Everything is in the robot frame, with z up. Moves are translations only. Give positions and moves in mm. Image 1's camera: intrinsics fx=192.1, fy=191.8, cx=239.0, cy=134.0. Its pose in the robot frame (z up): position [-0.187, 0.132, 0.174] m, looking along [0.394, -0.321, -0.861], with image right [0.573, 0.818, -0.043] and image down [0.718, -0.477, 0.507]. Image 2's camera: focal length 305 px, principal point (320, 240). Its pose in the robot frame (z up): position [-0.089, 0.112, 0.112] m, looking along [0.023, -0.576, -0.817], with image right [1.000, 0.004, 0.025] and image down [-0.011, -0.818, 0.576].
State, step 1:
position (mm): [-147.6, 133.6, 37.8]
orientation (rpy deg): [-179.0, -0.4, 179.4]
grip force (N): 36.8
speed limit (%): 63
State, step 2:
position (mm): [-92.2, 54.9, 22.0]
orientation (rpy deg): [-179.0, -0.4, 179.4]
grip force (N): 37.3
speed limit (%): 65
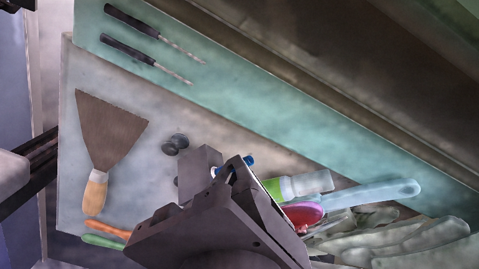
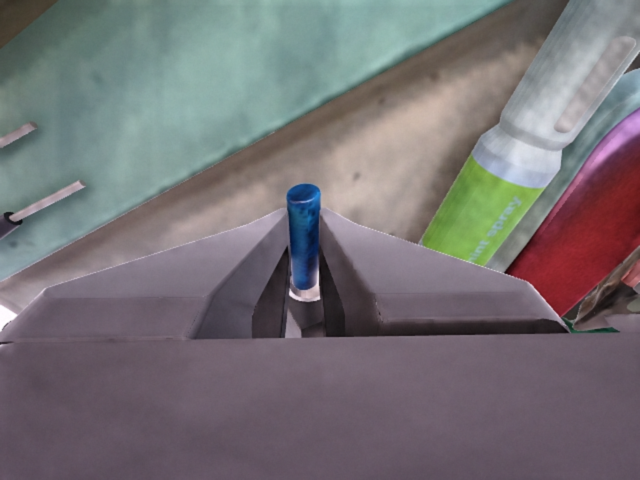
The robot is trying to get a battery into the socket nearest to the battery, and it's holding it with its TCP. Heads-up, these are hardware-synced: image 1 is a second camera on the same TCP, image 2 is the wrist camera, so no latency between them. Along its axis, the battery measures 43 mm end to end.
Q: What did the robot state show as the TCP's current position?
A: [-92.2, 54.9, 22.0]

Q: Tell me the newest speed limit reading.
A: 65%

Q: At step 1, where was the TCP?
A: [-147.6, 133.6, 37.8]
